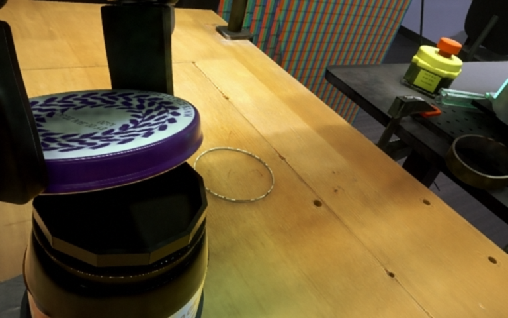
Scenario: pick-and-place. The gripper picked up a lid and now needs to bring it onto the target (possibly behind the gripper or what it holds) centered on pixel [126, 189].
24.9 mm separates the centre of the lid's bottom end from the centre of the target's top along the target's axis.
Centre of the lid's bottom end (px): [92, 141]
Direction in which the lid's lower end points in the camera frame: [-0.02, 0.91, 0.40]
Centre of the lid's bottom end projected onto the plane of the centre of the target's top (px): [93, 200]
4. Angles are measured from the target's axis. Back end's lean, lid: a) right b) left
b
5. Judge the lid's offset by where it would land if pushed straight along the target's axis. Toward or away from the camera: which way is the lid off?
Toward the camera
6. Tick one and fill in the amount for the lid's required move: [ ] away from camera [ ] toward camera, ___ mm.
Away from camera, 5 mm
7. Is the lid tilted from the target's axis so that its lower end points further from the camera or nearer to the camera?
Nearer
